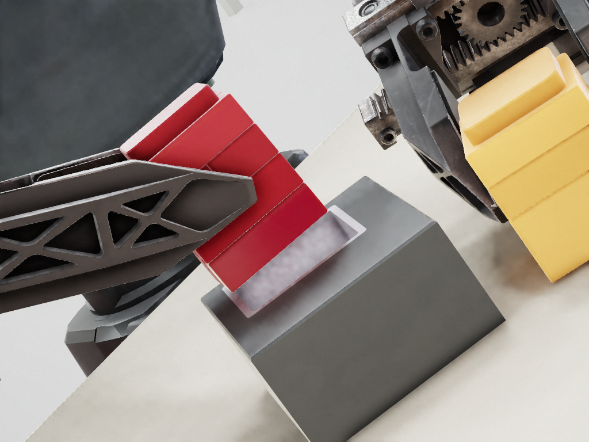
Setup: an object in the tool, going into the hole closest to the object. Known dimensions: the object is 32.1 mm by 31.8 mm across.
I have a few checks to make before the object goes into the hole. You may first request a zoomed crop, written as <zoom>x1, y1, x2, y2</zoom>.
<zoom>140, 50, 460, 370</zoom>
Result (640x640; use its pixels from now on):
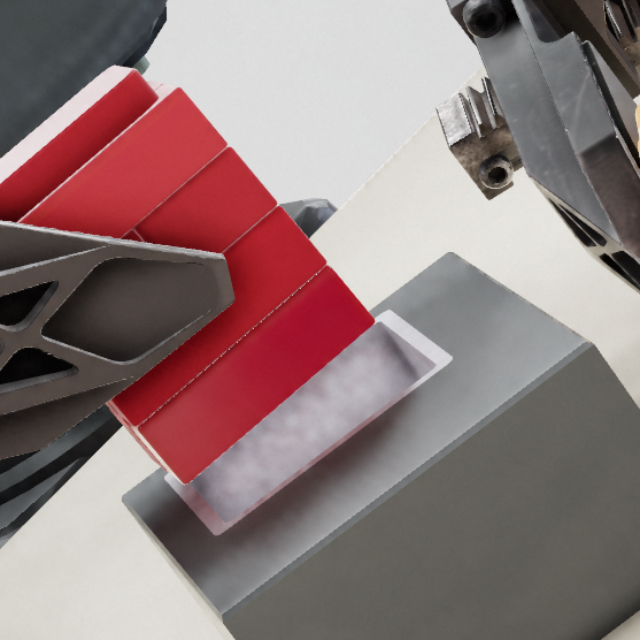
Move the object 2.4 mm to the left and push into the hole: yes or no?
No. That move goes the wrong way. Swing the object's rear end 4° to the right and 6° toward the viewer, pivoting on its lower end. Shift the object 2.4 mm to the right. Then slide it straight in.
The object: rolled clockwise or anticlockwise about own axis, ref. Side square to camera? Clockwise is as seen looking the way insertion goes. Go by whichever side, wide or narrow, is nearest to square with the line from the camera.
Anticlockwise
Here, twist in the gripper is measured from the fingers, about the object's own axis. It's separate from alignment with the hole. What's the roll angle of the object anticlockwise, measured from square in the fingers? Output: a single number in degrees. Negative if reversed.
1
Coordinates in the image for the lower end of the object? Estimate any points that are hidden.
(262, 393)
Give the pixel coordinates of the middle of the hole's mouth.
(305, 419)
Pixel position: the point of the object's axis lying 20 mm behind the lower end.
(162, 273)
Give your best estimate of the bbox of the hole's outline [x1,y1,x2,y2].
[177, 320, 438, 524]
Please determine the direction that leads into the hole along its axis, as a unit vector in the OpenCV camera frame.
[0.56, 0.78, 0.26]
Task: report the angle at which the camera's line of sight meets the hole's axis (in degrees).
74
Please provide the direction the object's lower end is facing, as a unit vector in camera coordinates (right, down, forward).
[0.63, 0.76, 0.16]
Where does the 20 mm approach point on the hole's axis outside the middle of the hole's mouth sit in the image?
(216, 296)
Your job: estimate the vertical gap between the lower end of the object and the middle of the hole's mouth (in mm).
6.0
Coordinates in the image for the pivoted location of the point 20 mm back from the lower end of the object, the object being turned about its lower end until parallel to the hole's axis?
(173, 269)
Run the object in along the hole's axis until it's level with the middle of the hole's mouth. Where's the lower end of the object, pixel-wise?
(289, 429)
